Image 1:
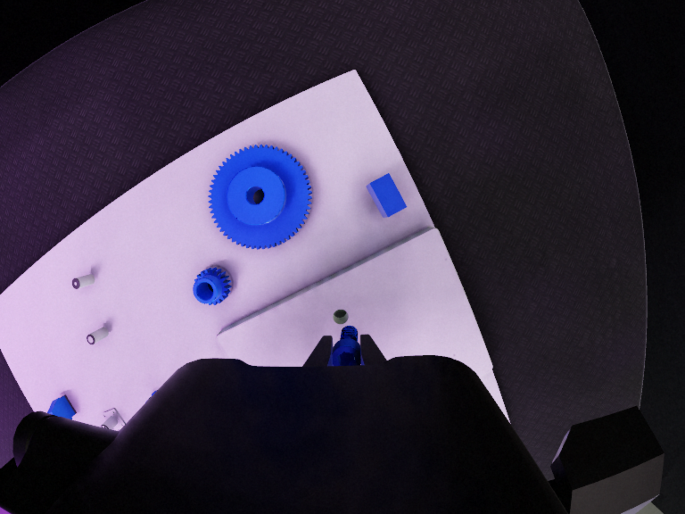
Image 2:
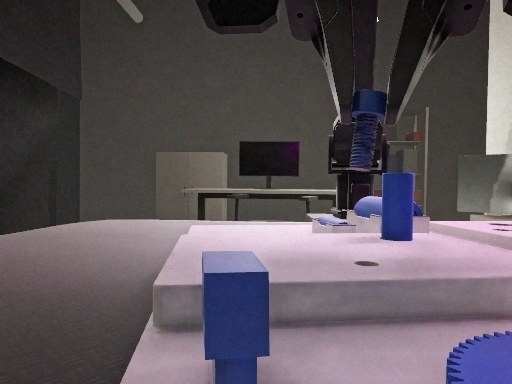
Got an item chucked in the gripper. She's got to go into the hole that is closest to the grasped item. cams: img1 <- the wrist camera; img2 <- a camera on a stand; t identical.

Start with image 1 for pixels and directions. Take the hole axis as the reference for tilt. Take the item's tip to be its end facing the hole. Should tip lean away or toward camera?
away
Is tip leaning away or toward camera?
toward
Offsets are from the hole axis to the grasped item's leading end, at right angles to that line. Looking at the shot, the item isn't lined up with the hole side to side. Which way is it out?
Right
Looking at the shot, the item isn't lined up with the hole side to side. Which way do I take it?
Left
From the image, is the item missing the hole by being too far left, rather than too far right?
No
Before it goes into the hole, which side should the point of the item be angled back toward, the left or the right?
It should be angled back toward the left.
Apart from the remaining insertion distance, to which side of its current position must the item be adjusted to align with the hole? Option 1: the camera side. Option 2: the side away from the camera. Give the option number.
2
